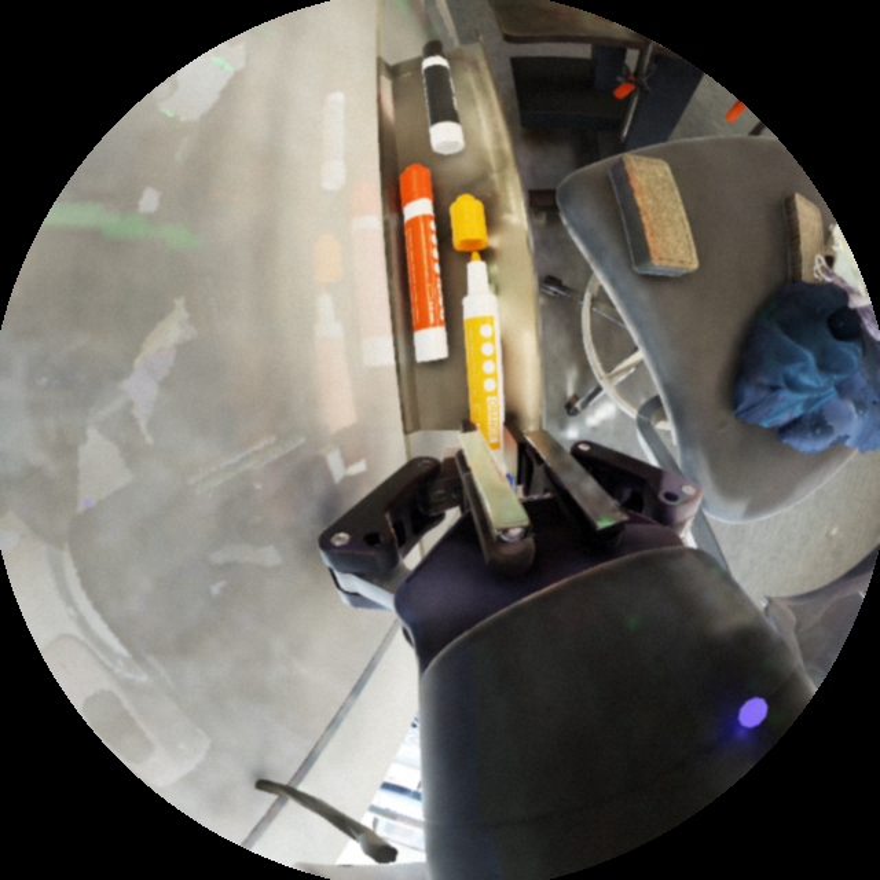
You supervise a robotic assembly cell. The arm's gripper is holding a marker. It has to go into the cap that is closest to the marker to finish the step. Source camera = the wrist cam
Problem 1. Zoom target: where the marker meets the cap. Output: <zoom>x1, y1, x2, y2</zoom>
<zoom>380, 200, 520, 340</zoom>
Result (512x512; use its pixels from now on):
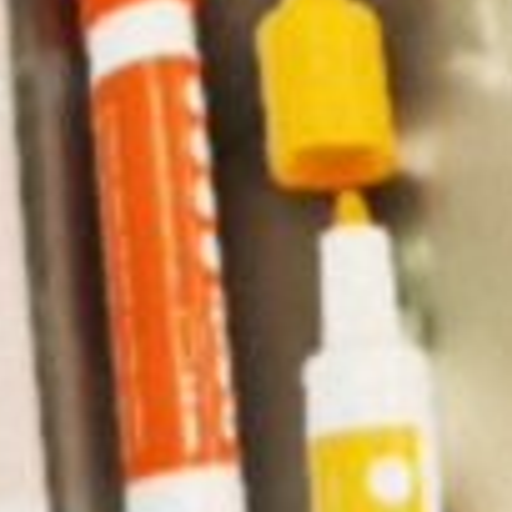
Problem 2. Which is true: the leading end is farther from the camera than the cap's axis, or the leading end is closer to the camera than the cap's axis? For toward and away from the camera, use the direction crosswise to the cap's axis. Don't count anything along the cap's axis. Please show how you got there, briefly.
Leading end at [349, 193], cap at [334, 167]
Gap along the axis ≈ 5.8 mm
Pushed straight in, it lands at [344, 158]
Its miss has a component of 8.7 px closer to the camera
Scale that way ≈ 2.76 px/mm
Offset = 8.7 / 2.76 = 3.2 mm
So: Closer
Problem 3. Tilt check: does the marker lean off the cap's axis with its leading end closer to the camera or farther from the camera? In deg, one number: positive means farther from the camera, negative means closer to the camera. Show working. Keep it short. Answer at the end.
If it were straight, the marker would be seen about 67° from end-on
It's seen about 69° from end-on
Its back end leans 69 - 67 = 2° farther from the camera, so its leading end points closer to the camera
So: -2
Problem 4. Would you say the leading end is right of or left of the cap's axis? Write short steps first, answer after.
Leading end at [349, 193], cap at [334, 167]
Gap along the axis ≈ 5.8 mm
Pushed straight in, it lands at [344, 158]
Its miss has a component of 12.1 px right
Scale that way ≈ 7.09 px/mm
Offset = 12.1 / 7.09 = 1.7 mm
So: Right
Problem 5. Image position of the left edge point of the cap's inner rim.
[284, 172]
